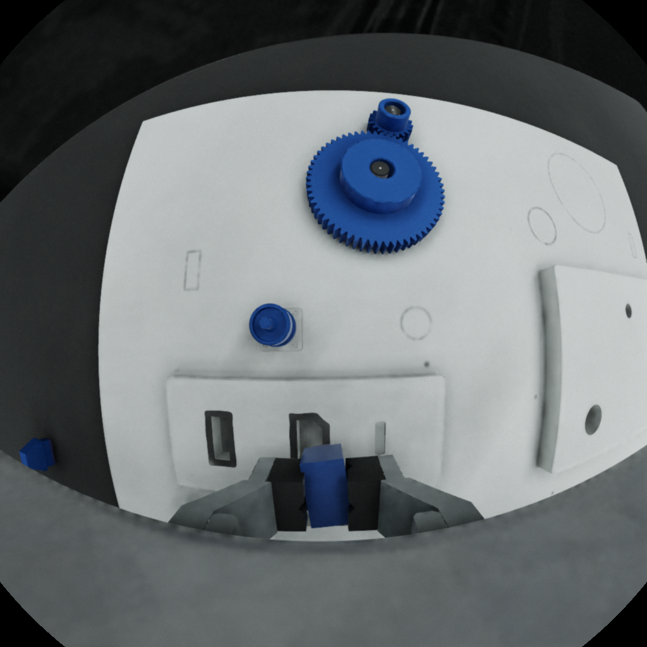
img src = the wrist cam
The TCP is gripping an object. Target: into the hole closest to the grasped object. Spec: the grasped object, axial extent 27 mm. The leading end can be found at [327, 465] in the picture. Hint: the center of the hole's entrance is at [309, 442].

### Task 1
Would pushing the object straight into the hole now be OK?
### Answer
No. Swing the object's tail end 5 degrees away from the viewer, pivoting on its leading end. Move the object 0.73 cm to the left and 0.57 cm toward the viewer. Then slide it straight in.
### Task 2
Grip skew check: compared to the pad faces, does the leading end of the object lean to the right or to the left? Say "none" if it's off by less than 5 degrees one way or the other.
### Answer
none
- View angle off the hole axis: 19 degrees
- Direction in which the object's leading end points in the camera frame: [0.02, 0.17, 0.99]
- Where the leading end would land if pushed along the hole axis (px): [327, 457]
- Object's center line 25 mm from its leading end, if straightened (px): [327, 499]
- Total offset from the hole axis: 0.92 cm
